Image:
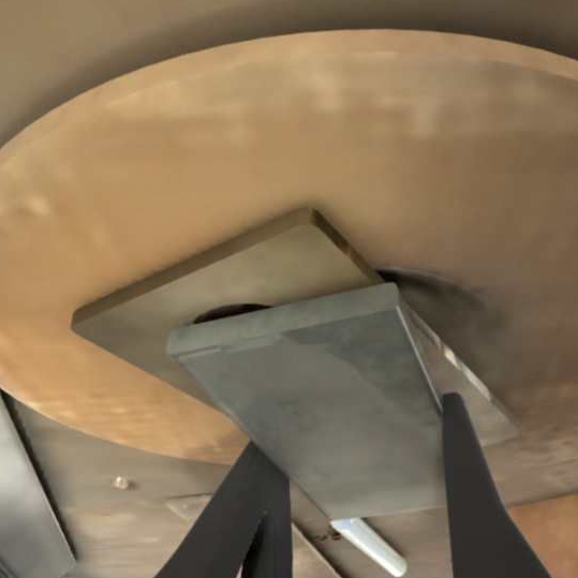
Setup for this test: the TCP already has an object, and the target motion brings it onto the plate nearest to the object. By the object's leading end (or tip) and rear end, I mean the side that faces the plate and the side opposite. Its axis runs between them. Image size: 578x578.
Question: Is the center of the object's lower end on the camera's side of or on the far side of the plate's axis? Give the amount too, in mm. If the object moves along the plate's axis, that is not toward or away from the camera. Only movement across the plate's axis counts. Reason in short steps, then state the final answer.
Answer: Leading end at (353, 419), plate at (341, 399)
Gap along the axis ≈ 5.9 mm
Pushed straight on, it lands at (351, 392)
Its miss has a component of 6.6 px towards the camera
Scale that way ≈ 1.93 px/mm
Offset = 6.6 / 1.93 = 3.4 mm
=> camera's side, 3.4 mm
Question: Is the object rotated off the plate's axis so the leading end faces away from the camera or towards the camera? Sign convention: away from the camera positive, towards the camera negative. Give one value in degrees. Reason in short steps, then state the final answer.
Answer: If it were straight, the object would be seen about 69° from end-on
It's seen about 63° from end-on
Its rear end leans 69 - 63 = 6° towards the camera, so its leading end points away from the camera
=> 6
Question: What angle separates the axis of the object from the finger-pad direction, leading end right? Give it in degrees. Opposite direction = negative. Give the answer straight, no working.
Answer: -1
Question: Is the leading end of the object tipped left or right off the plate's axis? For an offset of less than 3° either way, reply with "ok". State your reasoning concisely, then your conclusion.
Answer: Leading end at (353, 419)
10 mm back along its center line: (354, 467)
If it were straight, that would be at (356, 469)
The difference has a component of 2.0 px left
At about 5.21 px/mm, that's 2.0 / 5.21 = 0.4 mm
Its rear end leans asin(0.4 / 10) = 2° that way, so its leading end points right
=> ok
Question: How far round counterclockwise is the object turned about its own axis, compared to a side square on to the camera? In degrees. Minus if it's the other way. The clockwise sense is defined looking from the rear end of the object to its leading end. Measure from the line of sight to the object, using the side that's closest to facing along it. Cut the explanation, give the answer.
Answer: 16
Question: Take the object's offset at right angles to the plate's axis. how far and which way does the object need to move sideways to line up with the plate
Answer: 2.2 mm left
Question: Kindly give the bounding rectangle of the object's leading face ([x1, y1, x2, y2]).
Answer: [169, 280, 478, 502]
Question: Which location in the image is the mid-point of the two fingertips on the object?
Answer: (360, 432)
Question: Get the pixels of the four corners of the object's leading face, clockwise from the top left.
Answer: (169, 329), (396, 280), (478, 481), (327, 502)
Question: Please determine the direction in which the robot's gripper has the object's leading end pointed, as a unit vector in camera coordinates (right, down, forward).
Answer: [-0.01, -0.79, 0.62]
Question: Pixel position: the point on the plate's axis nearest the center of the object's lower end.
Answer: (342, 426)
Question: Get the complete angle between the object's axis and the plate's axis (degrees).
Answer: 7°
